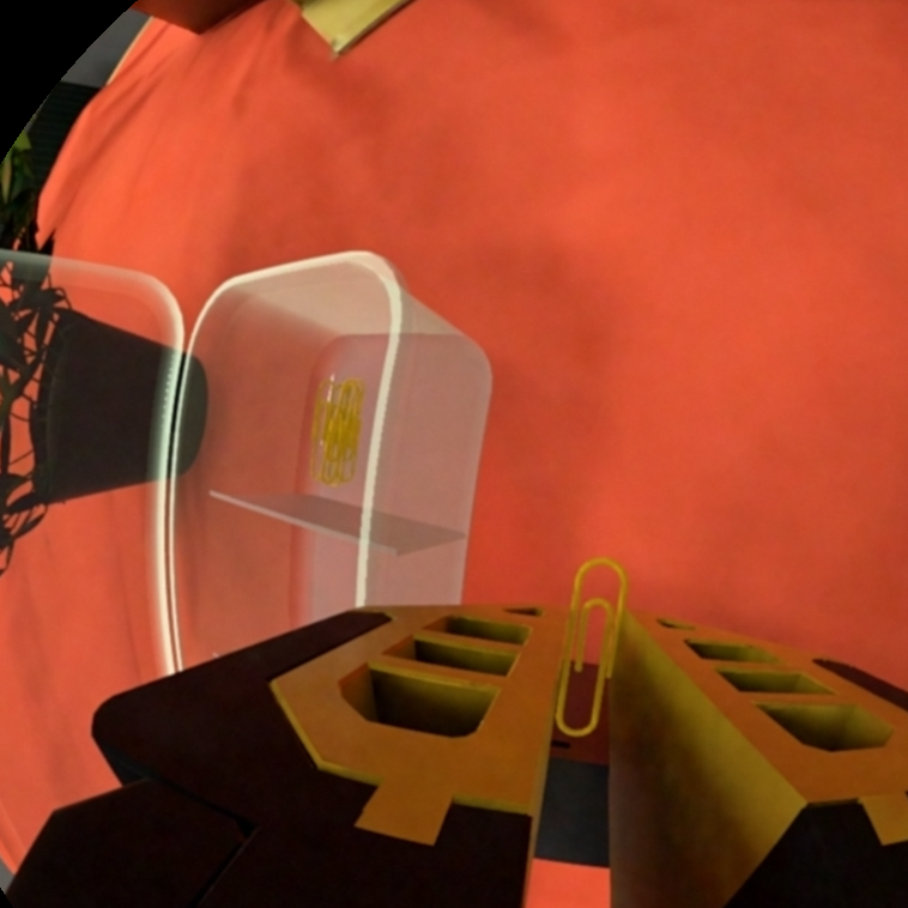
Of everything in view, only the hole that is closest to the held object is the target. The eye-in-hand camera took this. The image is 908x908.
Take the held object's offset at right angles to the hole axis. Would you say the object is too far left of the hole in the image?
No
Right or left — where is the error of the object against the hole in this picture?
Right
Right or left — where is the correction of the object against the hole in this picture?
Left
